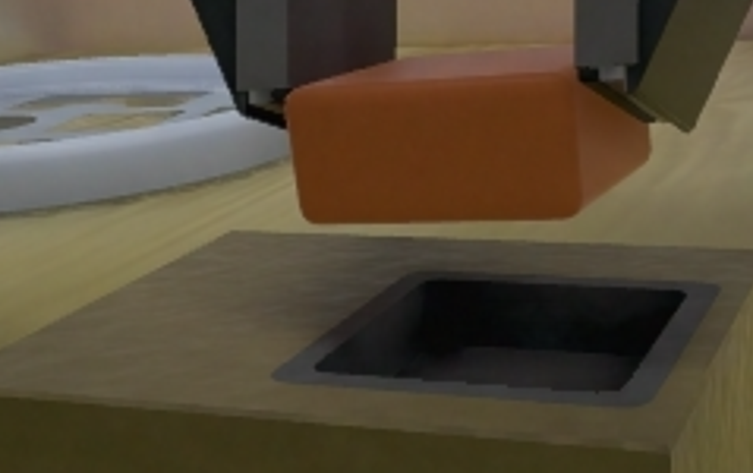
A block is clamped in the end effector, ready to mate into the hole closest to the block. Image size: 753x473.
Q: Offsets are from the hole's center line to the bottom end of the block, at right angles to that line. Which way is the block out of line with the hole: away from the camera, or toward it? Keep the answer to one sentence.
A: It is out of line away from the camera.

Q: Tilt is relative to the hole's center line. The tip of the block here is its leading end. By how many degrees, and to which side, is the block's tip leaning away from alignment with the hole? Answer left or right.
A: 2 degrees, right

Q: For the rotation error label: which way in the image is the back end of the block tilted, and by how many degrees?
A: Left, 2°

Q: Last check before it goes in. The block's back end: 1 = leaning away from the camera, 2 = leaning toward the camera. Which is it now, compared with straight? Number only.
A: 1

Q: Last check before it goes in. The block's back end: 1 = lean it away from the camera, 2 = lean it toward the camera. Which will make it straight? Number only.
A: 2

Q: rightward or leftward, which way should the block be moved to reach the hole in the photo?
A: rightward
